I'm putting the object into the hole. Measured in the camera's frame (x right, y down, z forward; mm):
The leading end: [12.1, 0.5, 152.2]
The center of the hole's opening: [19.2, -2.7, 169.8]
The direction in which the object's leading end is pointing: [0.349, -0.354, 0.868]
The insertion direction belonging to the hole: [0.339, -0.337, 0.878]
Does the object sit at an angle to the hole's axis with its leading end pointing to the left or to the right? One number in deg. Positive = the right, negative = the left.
1
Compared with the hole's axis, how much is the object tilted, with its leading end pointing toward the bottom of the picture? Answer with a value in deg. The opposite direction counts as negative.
-1
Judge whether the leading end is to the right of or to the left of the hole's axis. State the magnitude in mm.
0.7 mm left
